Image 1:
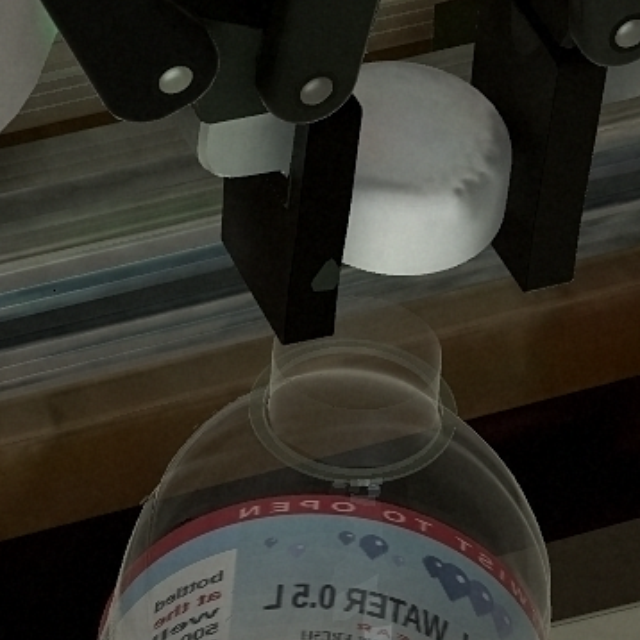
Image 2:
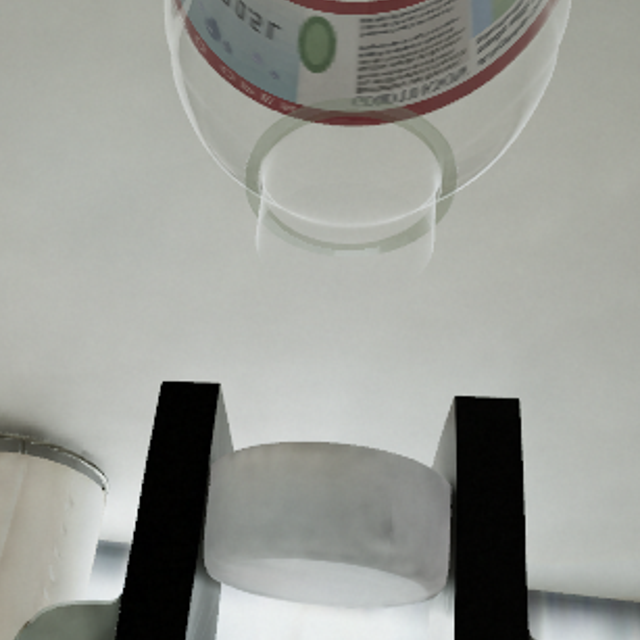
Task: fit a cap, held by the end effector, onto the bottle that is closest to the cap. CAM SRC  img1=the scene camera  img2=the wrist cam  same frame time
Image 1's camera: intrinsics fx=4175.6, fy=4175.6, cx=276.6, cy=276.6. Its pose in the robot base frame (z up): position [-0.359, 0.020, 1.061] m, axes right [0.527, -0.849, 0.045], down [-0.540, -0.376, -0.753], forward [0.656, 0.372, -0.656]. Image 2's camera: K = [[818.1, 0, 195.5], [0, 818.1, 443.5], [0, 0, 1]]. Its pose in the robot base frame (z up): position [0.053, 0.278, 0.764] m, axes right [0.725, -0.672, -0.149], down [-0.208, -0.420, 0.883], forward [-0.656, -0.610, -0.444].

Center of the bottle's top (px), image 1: (357,351)
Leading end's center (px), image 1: (392,197)
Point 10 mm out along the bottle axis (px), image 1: (361,294)
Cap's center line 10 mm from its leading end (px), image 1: (401,140)
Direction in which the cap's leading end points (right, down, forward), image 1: [-0.09, 0.69, 0.72]
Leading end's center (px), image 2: (326,486)
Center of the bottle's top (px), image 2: (342,247)
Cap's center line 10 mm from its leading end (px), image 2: (320,570)
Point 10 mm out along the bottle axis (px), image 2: (336,310)
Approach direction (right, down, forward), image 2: [0.15, -0.88, 0.44]
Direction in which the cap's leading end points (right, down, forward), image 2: [0.13, -0.92, 0.36]
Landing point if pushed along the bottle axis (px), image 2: (344,275)
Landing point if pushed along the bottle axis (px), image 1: (377,378)
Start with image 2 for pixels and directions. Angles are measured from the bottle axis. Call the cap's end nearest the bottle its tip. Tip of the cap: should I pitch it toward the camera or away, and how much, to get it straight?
Away, 5.5°
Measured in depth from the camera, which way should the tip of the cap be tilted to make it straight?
Away from the camera
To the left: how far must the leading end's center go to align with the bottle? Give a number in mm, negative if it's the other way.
0.6
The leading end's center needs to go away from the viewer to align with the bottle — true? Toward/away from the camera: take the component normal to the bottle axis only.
No
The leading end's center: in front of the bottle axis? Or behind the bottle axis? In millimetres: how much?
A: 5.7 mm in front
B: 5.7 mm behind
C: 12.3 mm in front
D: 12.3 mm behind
B
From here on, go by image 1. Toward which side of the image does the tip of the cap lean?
Left
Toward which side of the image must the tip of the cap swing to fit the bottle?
Right
